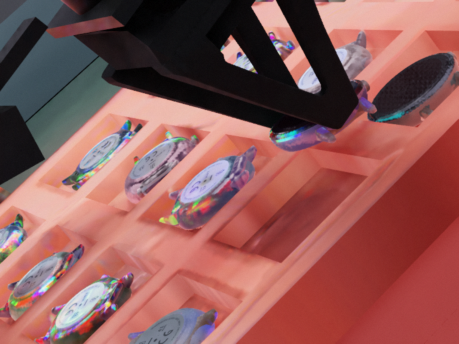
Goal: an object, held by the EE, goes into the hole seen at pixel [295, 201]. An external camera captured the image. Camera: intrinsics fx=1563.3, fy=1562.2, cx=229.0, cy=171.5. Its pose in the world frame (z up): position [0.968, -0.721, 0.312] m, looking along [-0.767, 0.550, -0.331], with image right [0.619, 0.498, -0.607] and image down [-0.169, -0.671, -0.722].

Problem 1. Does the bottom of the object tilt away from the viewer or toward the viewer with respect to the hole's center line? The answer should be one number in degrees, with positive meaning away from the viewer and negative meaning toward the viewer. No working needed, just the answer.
-6.1

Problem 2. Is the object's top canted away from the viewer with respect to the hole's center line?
Yes

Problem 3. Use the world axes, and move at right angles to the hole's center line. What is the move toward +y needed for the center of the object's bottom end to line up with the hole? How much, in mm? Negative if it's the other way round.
-29

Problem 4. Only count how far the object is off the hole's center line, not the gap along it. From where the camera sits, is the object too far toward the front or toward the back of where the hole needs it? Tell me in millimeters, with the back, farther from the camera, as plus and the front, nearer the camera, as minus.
+11 mm

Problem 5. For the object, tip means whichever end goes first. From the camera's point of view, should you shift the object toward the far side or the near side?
The near side

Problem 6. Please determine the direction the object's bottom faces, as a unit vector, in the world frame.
[0.00, -0.18, -0.98]

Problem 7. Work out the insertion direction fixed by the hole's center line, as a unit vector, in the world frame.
[0.00, 0.00, -1.00]

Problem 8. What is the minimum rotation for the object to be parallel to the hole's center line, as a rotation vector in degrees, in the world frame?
[10, 0, 0]

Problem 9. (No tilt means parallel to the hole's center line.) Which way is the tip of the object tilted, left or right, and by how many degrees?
Left, 8.1 degrees

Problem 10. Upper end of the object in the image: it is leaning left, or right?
right

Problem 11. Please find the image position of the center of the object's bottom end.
(327, 129)

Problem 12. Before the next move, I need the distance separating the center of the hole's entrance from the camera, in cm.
61.5 cm

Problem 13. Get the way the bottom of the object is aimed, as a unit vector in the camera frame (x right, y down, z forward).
[0.51, 0.83, 0.23]

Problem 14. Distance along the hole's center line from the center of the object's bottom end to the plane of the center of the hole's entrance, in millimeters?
11 mm

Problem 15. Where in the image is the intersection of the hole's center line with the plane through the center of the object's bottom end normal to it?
(278, 182)

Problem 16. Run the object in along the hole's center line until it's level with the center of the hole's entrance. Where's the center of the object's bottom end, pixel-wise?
(343, 149)
